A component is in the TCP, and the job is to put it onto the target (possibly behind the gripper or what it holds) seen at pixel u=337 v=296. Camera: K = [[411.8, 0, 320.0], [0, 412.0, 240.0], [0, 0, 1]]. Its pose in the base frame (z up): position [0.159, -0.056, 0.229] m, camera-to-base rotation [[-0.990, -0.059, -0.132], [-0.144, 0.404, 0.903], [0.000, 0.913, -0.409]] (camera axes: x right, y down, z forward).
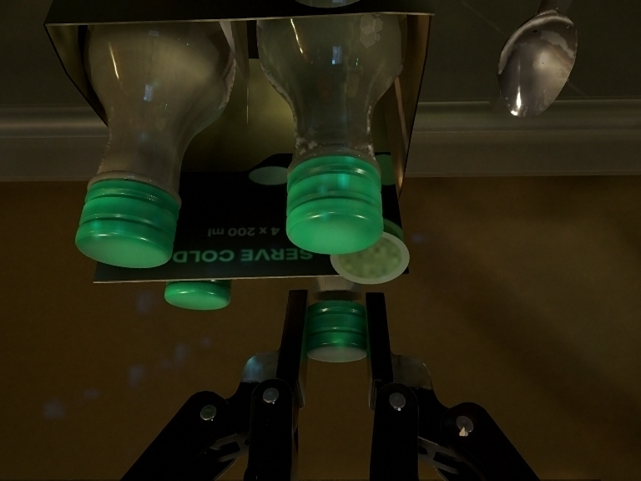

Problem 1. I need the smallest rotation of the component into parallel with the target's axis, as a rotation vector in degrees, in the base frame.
[-7, -3, 0]
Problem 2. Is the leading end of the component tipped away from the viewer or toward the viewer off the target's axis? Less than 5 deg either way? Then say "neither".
Away
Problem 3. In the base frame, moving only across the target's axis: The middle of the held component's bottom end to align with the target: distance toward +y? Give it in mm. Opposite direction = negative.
-3.9
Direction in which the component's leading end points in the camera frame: [0.03, -0.85, 0.52]
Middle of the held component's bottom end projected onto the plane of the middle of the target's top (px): x=336, y=299
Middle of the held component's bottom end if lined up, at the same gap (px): x=337, y=309
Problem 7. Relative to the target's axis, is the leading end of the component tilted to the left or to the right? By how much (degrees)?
Right, 1.5 deg
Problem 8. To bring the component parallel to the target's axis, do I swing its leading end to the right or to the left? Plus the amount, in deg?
Left, 1.5 deg
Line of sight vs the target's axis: 73.6 deg
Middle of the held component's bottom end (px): x=336, y=311
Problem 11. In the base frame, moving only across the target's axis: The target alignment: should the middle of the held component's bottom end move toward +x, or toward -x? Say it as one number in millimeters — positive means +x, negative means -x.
+0.5
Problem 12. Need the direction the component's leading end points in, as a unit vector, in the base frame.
[-0.05, 0.12, -0.99]
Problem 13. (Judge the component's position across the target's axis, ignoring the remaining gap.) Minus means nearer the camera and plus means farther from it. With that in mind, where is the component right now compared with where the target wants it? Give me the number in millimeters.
+4.0 mm
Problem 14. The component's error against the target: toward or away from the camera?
Away
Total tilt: 7.3 deg
